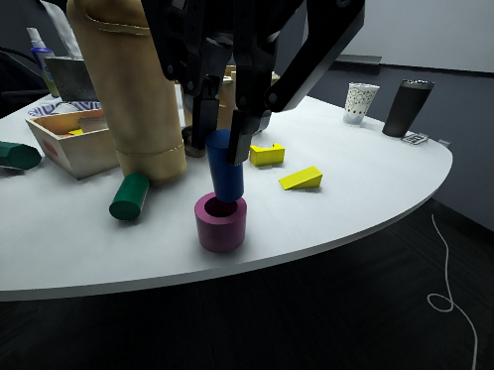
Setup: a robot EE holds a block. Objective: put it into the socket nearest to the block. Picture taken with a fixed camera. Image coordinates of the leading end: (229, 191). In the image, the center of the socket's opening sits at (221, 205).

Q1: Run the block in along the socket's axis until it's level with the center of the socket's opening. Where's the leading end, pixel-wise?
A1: (229, 202)
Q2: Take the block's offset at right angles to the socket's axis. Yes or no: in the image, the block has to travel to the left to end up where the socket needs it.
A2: Yes
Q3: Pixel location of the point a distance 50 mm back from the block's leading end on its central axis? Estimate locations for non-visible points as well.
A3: (224, 150)
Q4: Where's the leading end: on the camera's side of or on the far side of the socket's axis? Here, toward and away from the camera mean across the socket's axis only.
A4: far side
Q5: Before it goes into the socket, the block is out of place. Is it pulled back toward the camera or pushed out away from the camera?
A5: Pushed out
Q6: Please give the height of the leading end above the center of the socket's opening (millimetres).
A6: 14 mm
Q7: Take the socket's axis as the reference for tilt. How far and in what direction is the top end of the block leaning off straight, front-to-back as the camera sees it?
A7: 10° toward the camera
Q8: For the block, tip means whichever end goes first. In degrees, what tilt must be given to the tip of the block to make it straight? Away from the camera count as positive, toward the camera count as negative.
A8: -10°
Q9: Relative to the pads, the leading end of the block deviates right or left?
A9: right
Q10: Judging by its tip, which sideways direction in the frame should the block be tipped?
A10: Left
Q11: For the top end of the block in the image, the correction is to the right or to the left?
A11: right
